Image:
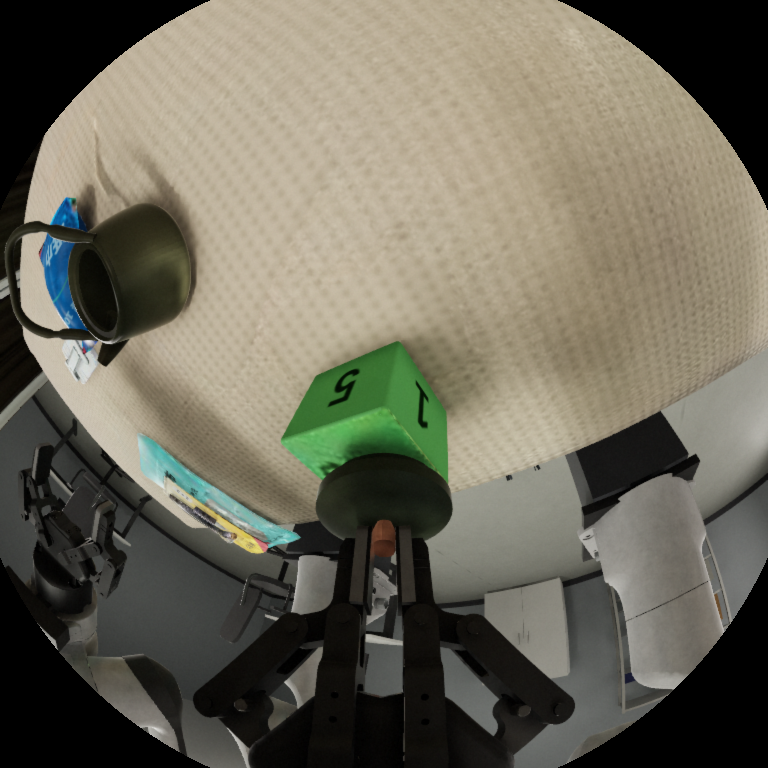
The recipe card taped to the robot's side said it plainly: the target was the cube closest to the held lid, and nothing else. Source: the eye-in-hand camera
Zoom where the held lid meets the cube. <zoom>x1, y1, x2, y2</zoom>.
<zoom>220, 260, 600, 640</zoom>
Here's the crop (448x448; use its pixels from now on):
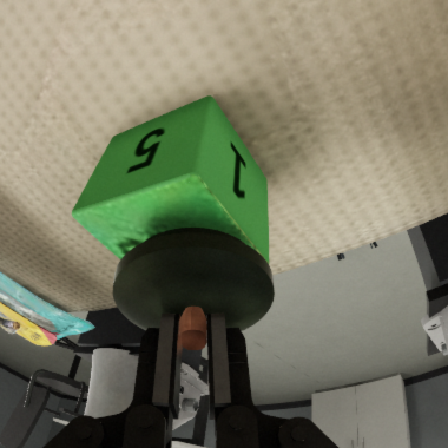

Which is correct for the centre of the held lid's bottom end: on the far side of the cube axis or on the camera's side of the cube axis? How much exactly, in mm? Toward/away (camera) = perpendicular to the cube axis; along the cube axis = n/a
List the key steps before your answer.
Leading end at (193,274), cube at (169,245)
Gap along the axis ≈ 12.2 mm
Pushed straight on, it lands at (197,252)
Its miss has a component of 1.8 px away from the camera
Scale that way ≈ 1.28 px/mm
Offset = 1.8 / 1.28 = 1.4 mm
So: 1.4 mm to the far side

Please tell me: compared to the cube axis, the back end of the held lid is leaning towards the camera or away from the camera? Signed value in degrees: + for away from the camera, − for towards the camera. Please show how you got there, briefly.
If it were straight, the held lid would be seen about 58° from end-on
It's seen about 50° from end-on
Its back end leans 58 - 50 = 8° towards the camera, so its leading end points away from the camera
So: -8

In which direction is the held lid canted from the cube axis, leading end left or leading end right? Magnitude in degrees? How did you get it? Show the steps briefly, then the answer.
Leading end at (193,274)
30 mm back along its center line: (192,333)
If it were straight, that would be at (183,337)
The difference has a component of 8.1 px right
At about 2.64 px/mm, that's 8.1 / 2.64 = 3.1 mm
Its back end leans asin(3.1 / 30) = 6° that way, so its leading end points left
So: 6 deg left

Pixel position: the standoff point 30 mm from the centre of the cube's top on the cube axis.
(155,302)

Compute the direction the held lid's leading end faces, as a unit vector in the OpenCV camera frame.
[0.02, -0.48, 0.88]

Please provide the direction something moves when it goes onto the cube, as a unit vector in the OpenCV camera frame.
[0.14, -0.58, 0.80]
